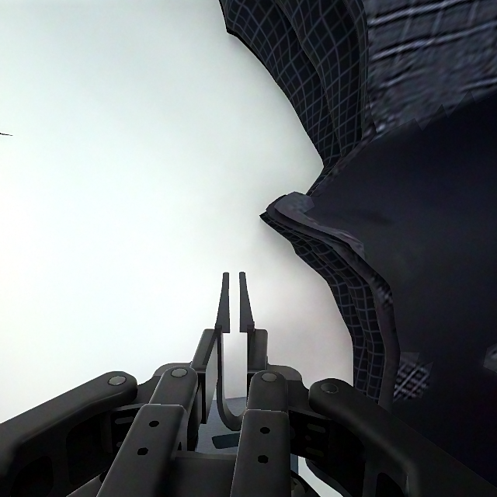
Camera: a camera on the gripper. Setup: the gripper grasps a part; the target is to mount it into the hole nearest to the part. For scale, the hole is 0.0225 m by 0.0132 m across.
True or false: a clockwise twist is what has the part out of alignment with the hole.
True
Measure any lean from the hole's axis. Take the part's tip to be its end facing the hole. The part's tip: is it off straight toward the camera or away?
Away, by 19.1°.
